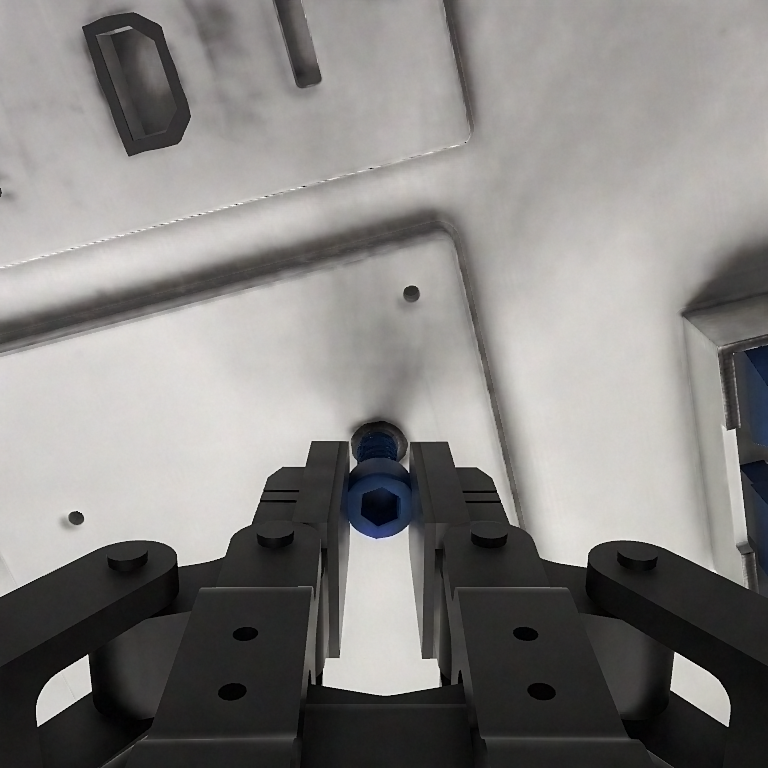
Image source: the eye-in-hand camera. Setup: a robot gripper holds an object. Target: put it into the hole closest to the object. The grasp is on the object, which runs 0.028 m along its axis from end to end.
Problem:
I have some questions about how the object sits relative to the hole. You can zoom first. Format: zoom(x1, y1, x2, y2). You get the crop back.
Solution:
zoom(290, 380, 450, 540)
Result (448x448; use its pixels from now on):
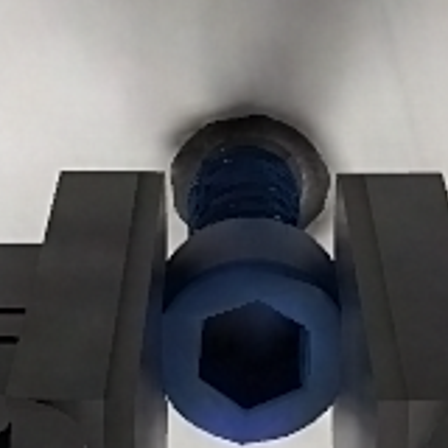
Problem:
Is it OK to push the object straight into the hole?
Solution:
Not yet. Swing the object's tail end 6° further from the camera, pivoting on its leading end. Then push it straight in.
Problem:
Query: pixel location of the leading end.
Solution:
(243, 194)
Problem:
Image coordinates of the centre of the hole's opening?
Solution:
(248, 185)
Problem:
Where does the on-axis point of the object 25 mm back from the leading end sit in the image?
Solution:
(251, 334)
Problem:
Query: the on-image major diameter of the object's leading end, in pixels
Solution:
110 px
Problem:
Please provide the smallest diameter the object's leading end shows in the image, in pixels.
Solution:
102 px
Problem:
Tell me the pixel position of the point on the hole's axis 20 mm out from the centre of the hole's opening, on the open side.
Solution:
(254, 318)
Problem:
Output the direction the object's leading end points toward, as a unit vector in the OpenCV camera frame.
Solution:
[-0.03, -0.29, 0.96]
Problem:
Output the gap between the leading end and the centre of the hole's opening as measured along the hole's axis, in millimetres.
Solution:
1 mm
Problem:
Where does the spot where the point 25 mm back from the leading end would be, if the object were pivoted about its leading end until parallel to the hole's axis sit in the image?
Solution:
(250, 368)
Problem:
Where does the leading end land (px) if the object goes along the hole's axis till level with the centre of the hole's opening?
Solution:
(243, 187)
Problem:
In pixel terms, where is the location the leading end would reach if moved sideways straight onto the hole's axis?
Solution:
(249, 191)
